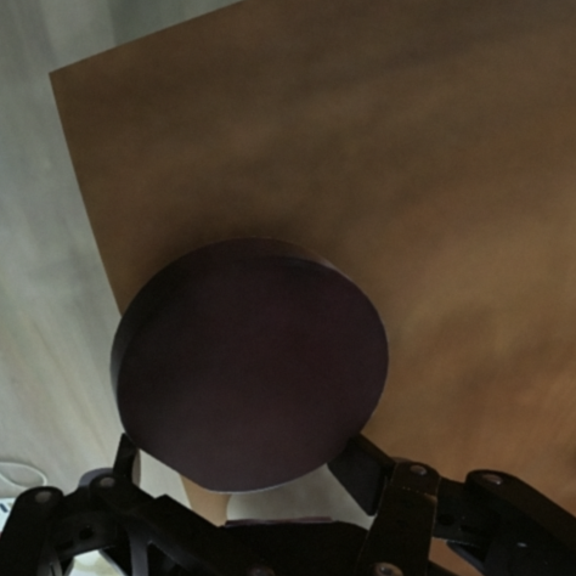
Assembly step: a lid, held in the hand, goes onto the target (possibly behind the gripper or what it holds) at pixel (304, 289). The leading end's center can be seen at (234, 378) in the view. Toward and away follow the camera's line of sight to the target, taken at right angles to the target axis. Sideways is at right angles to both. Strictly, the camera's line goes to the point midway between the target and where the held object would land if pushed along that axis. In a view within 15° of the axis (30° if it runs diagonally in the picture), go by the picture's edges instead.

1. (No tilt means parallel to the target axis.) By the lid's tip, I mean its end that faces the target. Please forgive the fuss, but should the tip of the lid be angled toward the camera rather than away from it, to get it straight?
No
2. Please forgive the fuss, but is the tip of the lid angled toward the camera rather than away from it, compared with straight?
Yes
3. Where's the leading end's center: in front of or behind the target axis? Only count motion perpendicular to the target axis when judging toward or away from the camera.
behind
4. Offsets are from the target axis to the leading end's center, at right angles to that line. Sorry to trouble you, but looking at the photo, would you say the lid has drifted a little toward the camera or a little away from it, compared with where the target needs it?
away
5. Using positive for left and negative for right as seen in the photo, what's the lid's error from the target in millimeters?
+38 mm
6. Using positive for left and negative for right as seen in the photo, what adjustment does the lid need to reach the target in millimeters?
-38 mm
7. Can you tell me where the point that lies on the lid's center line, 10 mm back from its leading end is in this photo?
(239, 393)
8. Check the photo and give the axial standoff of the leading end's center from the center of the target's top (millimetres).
19
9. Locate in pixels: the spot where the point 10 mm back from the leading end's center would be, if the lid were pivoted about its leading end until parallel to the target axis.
(239, 393)
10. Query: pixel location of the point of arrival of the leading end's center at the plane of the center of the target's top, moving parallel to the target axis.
(226, 354)
